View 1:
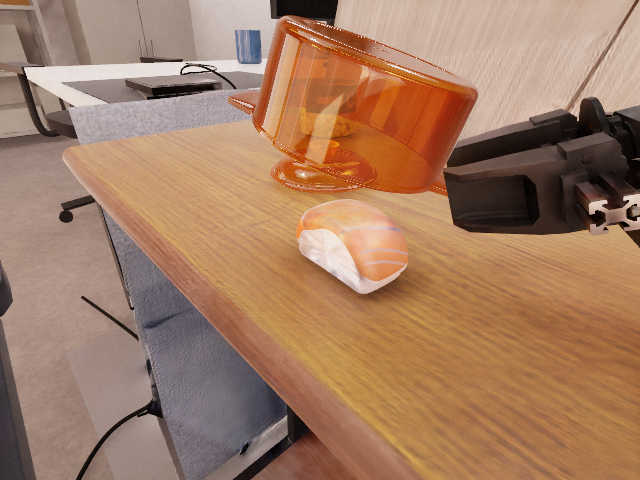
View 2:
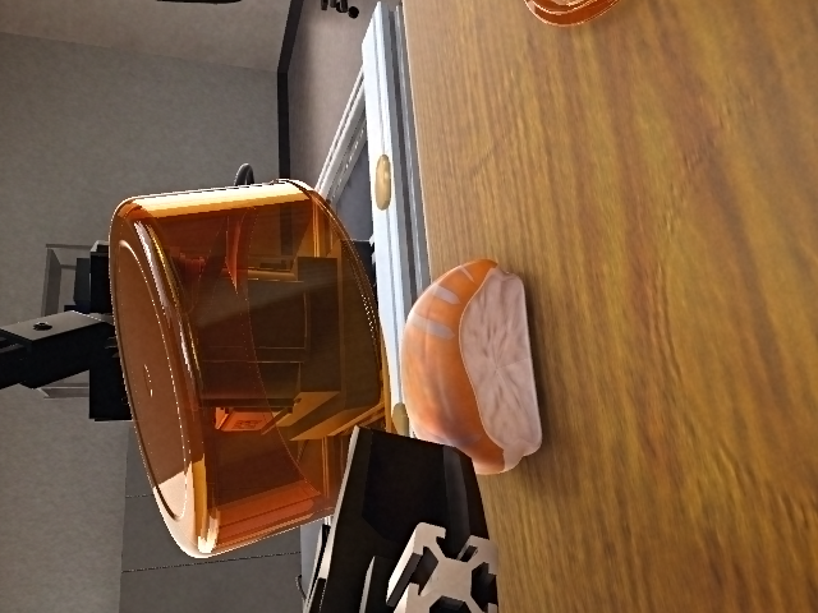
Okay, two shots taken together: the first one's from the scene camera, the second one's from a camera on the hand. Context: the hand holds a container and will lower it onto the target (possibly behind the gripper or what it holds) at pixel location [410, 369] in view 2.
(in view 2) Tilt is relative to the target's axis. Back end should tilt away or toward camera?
away
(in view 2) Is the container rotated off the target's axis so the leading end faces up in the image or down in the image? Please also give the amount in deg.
12 deg up
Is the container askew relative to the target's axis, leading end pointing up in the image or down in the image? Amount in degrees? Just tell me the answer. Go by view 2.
12 deg up
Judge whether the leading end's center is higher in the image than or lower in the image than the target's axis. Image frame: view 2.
higher
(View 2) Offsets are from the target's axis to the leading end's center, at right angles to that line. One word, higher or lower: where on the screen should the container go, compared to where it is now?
lower
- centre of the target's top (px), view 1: (351, 208)
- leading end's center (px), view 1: (347, 143)
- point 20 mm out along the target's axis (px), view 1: (354, 167)
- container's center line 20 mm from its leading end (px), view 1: (364, 97)
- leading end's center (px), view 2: (304, 346)
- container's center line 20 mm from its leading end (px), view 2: (227, 363)
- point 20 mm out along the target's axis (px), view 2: (338, 370)
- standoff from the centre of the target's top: 29.0 mm
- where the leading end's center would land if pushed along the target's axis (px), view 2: (410, 346)
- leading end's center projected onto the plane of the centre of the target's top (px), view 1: (344, 203)
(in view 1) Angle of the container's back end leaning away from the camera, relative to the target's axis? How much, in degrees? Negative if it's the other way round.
-3
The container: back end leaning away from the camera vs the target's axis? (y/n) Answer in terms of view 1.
no
